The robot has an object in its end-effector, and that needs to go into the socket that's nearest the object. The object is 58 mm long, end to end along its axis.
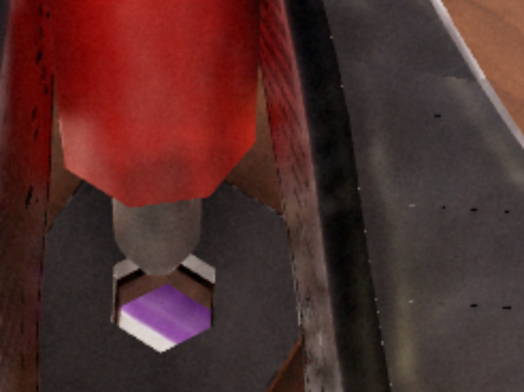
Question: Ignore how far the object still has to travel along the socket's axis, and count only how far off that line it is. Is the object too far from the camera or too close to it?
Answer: Too far from the camera, by 3.1 mm.
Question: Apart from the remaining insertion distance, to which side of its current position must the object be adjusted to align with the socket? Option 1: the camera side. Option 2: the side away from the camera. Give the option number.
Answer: 1
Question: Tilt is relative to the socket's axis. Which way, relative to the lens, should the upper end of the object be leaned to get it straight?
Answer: Toward the lens
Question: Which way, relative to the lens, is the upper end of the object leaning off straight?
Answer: Away from the lens
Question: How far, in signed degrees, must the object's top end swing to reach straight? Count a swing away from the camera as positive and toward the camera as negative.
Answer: -13°
